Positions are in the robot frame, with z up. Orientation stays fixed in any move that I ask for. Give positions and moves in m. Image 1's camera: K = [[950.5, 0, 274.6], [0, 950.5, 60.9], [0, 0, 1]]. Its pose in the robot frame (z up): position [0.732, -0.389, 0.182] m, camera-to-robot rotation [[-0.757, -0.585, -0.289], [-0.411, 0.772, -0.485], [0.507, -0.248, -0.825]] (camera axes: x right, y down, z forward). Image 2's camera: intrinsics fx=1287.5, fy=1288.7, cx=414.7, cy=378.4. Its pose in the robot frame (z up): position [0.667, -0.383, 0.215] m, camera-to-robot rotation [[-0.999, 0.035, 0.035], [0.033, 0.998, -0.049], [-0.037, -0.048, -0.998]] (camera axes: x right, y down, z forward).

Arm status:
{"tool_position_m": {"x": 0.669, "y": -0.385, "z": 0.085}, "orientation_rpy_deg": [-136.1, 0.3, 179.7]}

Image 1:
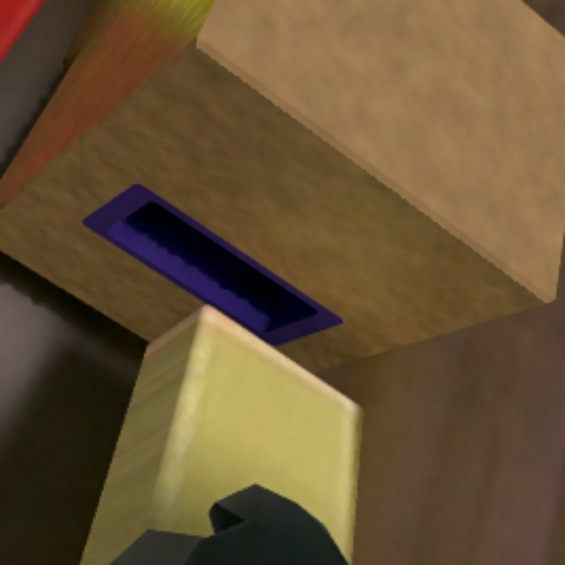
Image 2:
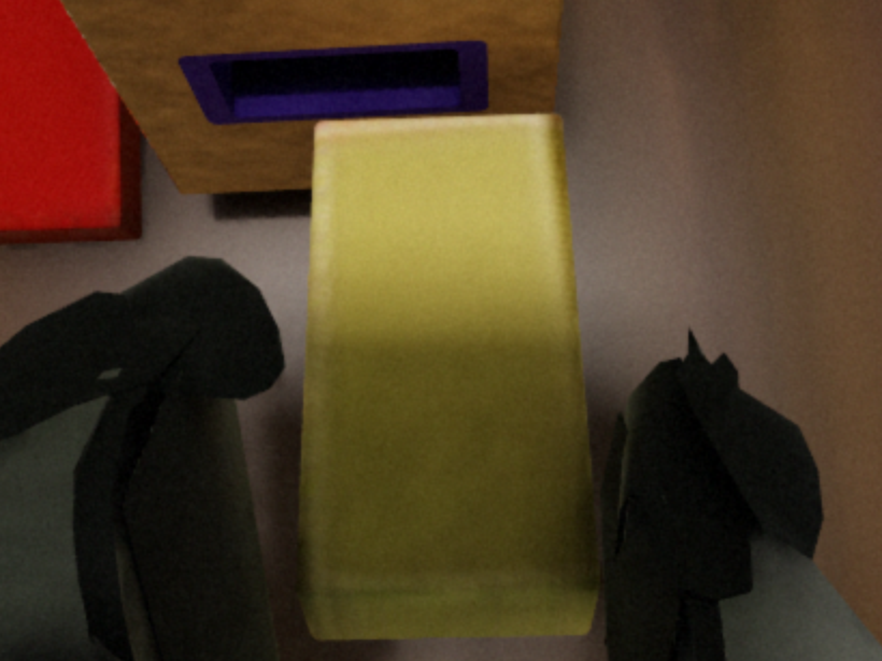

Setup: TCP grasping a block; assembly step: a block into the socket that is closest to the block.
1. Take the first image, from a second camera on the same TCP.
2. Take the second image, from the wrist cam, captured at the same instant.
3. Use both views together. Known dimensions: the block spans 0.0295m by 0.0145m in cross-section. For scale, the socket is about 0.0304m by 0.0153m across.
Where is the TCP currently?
{"x": 0.669, "y": -0.385, "z": 0.085}
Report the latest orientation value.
[-136.1, 0.3, 179.7]
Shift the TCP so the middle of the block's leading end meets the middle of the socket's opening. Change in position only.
{"x": 0.012, "y": -0.010, "z": -0.003}
